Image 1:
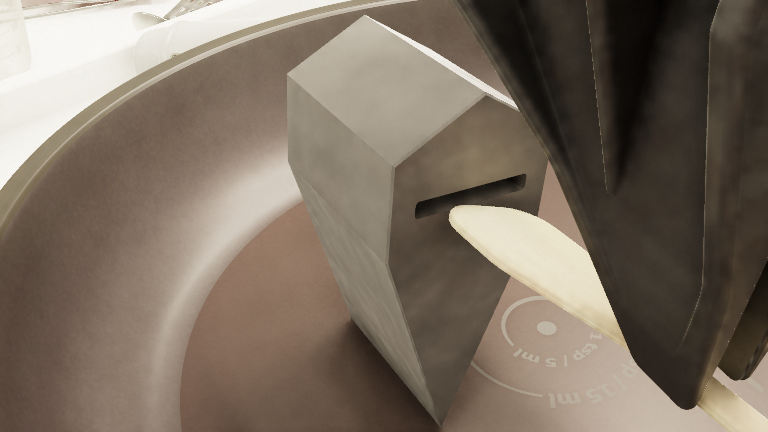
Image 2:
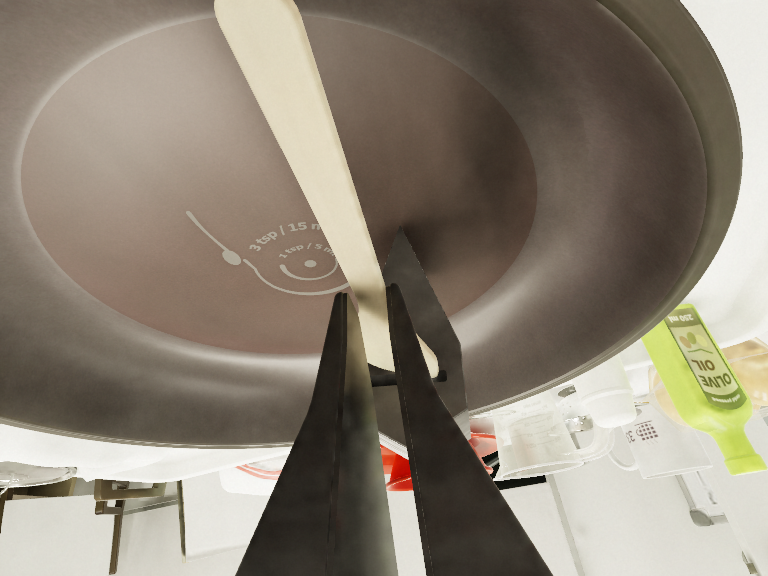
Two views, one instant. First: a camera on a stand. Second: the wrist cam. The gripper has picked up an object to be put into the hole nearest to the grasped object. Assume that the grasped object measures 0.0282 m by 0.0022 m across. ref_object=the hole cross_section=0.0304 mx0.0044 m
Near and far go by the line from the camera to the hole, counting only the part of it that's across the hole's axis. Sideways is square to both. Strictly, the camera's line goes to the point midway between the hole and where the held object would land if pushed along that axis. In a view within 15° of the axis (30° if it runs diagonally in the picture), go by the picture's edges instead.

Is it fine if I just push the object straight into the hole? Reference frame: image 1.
No. Tilt the object's rear end 2.6 degrees away from the viewer, pivoting on its leading end. Roll it 17.4 degrees anticlockwise, as seen from its rear end. Shift the object 0.8 mm toward the top of the picture and 1.8 mm toward the viewer. Then guide it straight in.
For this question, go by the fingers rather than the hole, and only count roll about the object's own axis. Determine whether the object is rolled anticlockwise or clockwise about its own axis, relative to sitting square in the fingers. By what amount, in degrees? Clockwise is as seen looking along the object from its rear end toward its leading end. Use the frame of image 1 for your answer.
21.8 degrees clockwise
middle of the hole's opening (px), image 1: (472, 195)
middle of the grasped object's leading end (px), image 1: (483, 209)
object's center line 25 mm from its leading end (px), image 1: (555, 268)
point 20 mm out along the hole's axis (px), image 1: (529, 241)
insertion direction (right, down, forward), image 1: [-0.50, -0.49, 0.71]
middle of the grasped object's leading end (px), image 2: (402, 370)
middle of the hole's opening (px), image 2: (405, 378)
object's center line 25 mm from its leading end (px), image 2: (392, 346)
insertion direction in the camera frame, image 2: [0.20, 0.51, 0.84]
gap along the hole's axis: 3.6 mm
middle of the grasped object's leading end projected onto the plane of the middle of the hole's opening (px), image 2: (403, 374)
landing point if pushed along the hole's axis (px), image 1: (474, 201)
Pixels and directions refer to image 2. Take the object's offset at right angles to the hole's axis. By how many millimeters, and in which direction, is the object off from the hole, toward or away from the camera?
2.0 mm away from the camera
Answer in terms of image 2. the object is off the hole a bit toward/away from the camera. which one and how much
away, 2.0 mm
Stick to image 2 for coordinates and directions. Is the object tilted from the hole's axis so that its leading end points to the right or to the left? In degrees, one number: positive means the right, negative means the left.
-1.1
